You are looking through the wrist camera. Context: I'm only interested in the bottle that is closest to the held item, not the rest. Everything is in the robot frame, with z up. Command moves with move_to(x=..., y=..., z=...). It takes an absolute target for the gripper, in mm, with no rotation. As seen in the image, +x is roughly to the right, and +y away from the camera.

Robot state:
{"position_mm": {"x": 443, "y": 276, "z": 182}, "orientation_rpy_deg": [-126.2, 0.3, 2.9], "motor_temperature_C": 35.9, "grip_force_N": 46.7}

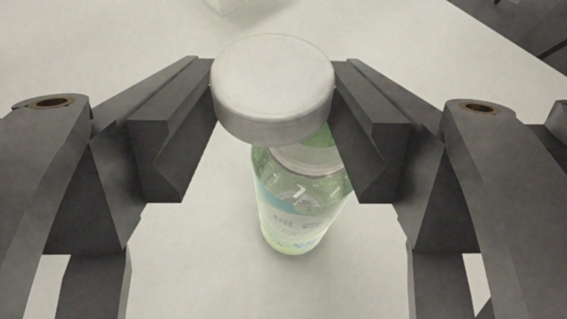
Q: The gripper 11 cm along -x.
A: move_to(x=333, y=276, z=182)

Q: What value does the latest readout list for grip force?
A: 46.7 N

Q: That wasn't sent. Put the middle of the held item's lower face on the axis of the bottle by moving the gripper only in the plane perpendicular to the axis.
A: move_to(x=460, y=278, z=182)
